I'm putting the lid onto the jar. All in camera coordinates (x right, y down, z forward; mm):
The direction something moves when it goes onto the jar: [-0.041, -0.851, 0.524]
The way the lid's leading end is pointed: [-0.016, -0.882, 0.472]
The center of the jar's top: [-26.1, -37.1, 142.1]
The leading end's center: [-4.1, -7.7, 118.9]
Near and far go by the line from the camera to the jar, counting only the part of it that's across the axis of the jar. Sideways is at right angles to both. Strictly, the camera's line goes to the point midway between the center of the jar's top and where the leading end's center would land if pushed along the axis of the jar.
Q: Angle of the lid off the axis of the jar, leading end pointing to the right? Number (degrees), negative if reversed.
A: 1

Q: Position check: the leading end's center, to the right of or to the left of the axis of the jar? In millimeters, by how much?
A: Right, 19.9 mm

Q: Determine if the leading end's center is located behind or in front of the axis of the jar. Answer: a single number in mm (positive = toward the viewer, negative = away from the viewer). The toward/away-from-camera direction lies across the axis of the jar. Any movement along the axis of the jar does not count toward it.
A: 6.7

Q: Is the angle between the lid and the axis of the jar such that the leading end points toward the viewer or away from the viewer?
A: Toward
